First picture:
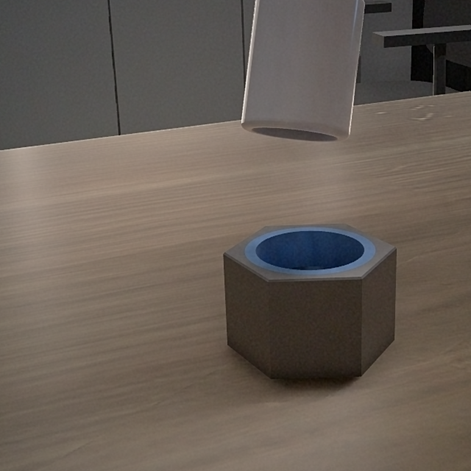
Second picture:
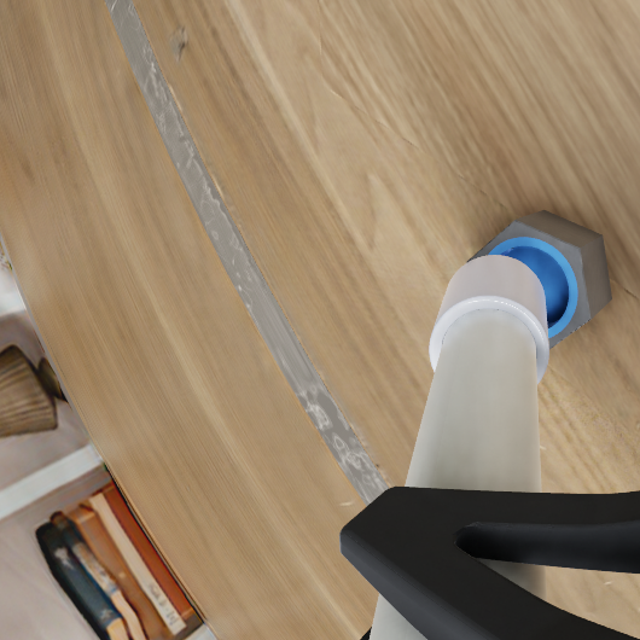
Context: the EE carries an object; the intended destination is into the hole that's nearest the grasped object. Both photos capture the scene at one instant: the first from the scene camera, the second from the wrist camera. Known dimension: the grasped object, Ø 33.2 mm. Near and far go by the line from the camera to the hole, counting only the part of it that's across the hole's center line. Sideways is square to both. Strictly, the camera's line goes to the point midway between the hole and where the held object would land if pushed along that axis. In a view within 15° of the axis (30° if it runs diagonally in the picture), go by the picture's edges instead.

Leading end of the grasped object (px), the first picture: (294, 134)
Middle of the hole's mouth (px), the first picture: (309, 249)
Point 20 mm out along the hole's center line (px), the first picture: (309, 188)
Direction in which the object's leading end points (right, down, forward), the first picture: [-0.11, 0.99, 0.00]
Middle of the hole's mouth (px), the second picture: (526, 290)
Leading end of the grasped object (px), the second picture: (495, 302)
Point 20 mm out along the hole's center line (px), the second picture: (506, 302)
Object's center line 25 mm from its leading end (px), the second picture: (491, 330)
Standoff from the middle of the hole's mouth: 36.2 mm
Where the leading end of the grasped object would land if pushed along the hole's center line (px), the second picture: (534, 278)
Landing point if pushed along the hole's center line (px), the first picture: (296, 245)
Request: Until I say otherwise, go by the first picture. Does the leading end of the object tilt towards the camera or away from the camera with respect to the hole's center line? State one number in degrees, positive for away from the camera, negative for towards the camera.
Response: -21
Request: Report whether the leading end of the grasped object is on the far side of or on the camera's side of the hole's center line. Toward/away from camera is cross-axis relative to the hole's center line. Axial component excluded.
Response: Far side
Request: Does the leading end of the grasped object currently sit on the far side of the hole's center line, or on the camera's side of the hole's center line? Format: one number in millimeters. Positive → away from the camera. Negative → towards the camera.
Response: 3.6
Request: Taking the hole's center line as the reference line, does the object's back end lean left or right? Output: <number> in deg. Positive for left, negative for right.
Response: -7
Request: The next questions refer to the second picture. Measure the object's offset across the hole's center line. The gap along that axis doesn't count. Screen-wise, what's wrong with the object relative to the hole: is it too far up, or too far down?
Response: It's too far up on the screen.
